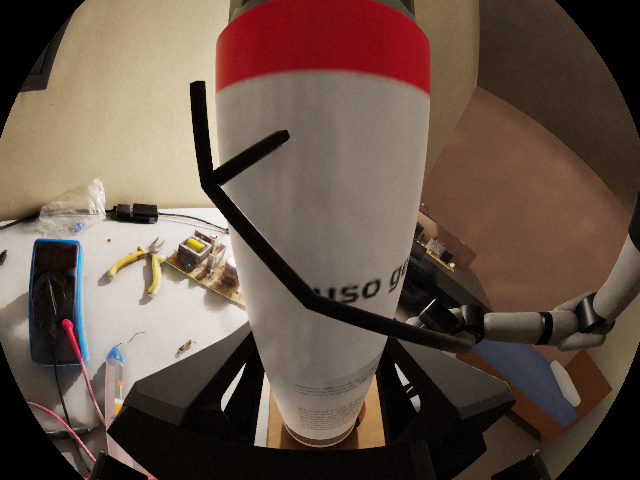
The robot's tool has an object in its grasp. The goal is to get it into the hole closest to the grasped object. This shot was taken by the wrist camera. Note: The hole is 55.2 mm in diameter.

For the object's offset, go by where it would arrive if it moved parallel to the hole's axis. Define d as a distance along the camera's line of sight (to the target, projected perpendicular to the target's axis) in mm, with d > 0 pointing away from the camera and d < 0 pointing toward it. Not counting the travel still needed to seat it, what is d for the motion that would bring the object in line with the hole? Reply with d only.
11
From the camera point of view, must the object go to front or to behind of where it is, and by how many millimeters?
To behind, 11 mm
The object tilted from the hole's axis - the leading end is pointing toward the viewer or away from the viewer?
away
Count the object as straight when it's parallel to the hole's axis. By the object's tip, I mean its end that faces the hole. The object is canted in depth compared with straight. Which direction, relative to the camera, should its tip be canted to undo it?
Toward the camera
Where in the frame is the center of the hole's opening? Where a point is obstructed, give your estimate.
x=330, y=406
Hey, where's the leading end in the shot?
x=319, y=415
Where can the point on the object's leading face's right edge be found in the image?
x=355, y=416
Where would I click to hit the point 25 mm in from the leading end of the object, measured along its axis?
x=319, y=403
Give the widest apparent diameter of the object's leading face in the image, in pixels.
72
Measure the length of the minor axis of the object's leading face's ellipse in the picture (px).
62
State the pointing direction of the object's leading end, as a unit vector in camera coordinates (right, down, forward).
[-0.01, 0.89, 0.46]
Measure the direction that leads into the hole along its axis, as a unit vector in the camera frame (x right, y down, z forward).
[-0.03, 0.95, 0.31]
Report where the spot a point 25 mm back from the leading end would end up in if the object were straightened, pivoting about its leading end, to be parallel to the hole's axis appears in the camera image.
x=320, y=398
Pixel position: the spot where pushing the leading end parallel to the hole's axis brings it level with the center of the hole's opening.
x=319, y=417
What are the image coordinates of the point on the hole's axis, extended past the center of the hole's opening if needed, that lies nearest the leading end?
x=331, y=404
